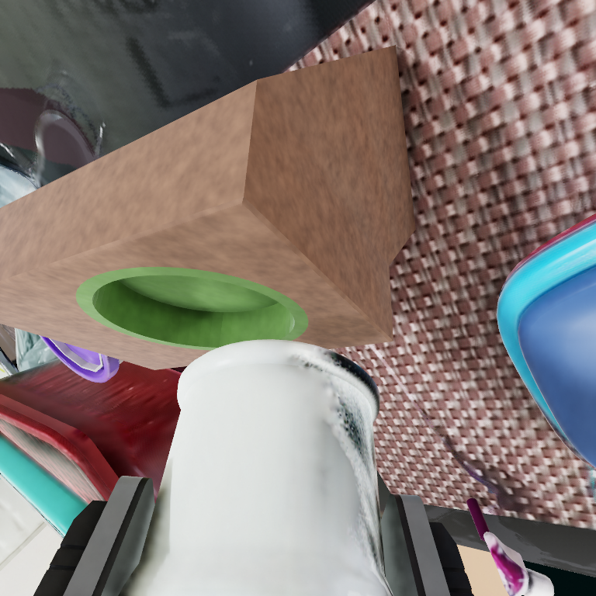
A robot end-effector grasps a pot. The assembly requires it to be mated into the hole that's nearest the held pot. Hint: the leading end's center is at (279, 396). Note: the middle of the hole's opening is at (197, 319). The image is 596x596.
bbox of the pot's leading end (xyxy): [180, 336, 377, 438]
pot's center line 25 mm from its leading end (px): (272, 474)
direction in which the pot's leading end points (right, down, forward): [0.05, -0.73, 0.68]
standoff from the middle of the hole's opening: 24.5 mm
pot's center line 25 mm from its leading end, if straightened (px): (274, 479)
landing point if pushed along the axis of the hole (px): (283, 326)
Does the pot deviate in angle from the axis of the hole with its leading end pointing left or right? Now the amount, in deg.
4° right
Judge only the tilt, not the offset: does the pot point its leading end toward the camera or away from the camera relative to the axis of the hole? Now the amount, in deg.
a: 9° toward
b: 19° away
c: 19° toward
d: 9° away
b
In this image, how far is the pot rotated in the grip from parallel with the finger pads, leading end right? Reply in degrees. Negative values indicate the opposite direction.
1
